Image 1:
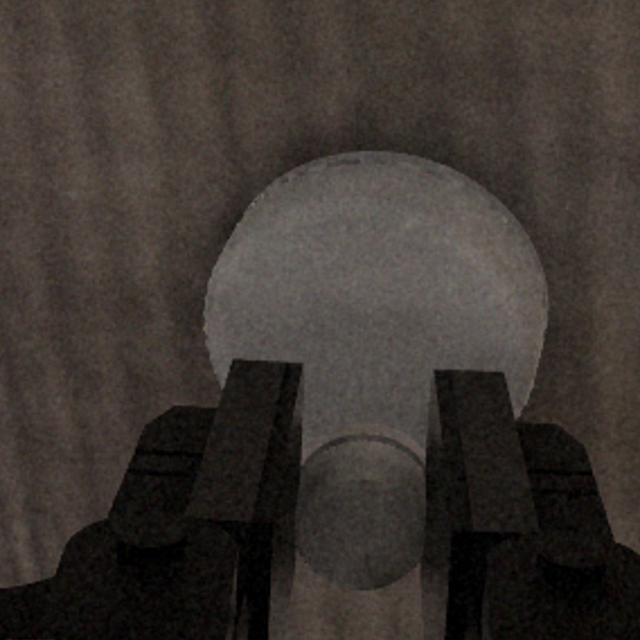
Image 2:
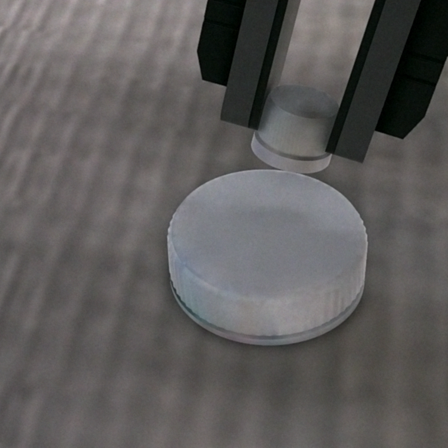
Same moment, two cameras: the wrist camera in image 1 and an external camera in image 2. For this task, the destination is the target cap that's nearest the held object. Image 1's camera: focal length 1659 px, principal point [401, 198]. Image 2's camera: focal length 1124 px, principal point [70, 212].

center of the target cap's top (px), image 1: [363, 352]
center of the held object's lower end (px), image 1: [364, 485]
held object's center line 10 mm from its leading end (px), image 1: [361, 534]
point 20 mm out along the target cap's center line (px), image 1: [323, 458]
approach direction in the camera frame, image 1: [0.18, -0.45, 0.87]
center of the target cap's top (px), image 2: [266, 227]
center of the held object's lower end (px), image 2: [290, 151]
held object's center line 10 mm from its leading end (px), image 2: [303, 103]
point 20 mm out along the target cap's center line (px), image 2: [268, 146]
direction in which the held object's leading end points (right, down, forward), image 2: [-0.12, 0.81, 0.57]
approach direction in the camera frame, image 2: [0.09, 0.75, 0.66]
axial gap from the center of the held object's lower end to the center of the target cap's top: 21 mm
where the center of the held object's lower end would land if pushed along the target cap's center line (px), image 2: [286, 238]
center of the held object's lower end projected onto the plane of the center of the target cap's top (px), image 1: [401, 372]

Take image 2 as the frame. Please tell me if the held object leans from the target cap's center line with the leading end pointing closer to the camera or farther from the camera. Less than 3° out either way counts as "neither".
closer

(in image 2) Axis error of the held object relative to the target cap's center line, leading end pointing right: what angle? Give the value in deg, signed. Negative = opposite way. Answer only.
-11

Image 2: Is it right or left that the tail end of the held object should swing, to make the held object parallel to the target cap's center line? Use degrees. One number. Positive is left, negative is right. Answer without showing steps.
+11

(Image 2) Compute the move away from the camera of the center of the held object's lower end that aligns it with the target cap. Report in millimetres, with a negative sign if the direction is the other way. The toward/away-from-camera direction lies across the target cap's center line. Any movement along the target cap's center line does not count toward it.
+3

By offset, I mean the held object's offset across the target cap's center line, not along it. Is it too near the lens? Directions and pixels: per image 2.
Yes

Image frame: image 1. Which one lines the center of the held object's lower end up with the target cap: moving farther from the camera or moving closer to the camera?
closer

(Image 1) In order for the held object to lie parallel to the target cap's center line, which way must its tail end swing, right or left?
left
